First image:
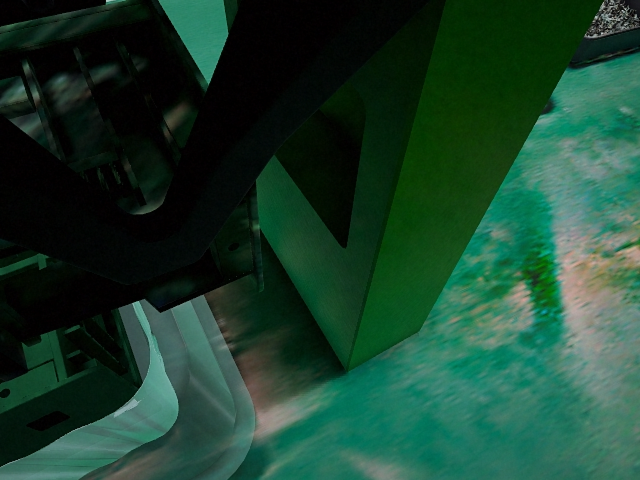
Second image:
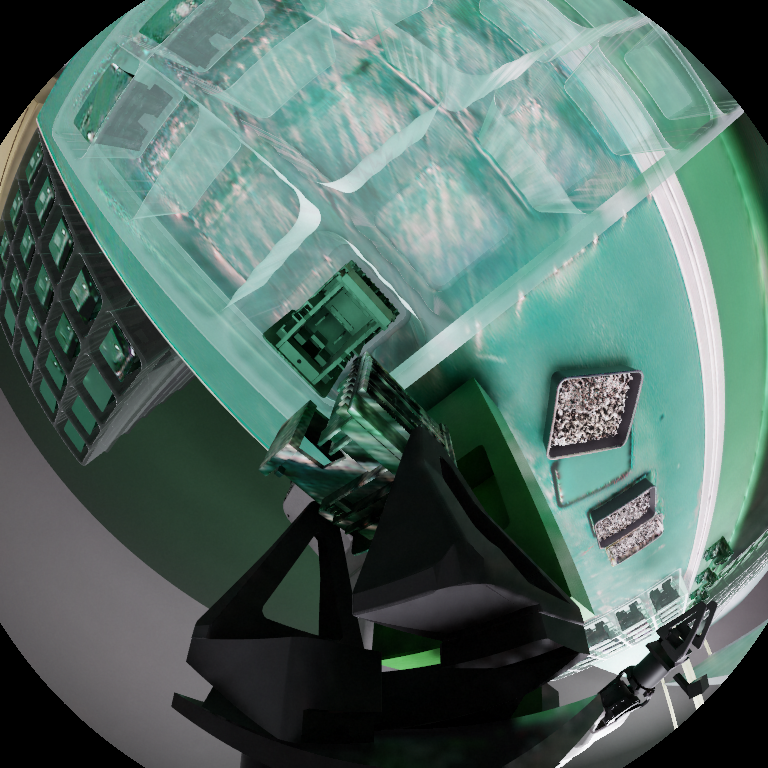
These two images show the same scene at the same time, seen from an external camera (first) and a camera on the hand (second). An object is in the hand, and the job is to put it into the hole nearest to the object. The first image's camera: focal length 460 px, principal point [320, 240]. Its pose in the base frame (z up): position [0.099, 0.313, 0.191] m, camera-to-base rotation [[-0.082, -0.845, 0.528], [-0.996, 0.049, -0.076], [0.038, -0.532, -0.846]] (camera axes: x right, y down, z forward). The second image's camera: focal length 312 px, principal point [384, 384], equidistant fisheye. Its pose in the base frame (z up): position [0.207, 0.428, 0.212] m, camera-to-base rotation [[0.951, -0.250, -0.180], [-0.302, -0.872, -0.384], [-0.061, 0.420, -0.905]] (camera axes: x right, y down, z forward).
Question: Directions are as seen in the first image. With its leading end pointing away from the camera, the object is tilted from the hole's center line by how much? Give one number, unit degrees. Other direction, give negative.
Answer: +1.0
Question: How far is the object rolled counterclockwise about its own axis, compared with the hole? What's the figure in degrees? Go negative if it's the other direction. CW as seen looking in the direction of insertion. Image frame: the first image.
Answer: -1.0
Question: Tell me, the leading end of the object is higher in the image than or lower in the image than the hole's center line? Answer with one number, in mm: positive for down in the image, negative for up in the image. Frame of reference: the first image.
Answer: +1.7
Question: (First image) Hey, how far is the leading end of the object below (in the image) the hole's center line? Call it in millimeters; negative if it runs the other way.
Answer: +1.7
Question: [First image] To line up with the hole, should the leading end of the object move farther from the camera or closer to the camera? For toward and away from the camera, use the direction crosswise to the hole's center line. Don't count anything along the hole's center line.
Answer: Farther
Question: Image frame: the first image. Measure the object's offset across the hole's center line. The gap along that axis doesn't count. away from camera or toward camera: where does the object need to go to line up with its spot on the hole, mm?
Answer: away from camera, 4.8 mm
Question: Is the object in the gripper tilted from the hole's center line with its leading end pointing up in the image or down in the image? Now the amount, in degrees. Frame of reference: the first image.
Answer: Down, 1.8°
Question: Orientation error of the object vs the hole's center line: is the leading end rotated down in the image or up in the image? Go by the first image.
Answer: Down
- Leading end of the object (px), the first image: [209, 150]
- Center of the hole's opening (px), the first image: [292, 112]
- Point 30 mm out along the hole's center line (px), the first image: [184, 151]
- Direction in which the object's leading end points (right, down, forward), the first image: [0.87, -0.37, 0.32]
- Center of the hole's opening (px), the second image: [442, 510]
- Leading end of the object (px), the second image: [403, 491]
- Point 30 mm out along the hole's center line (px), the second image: [403, 477]
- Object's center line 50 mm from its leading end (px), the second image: [322, 423]
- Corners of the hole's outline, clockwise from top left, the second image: [396, 498], [482, 442], [511, 524], [393, 581]
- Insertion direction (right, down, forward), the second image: [0.68, 0.68, 0.27]
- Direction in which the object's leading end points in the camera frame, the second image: [0.67, 0.68, 0.31]
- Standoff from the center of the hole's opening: 25.0 mm
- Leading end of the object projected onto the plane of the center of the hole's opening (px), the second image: [435, 517]
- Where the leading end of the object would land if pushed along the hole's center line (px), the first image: [300, 116]
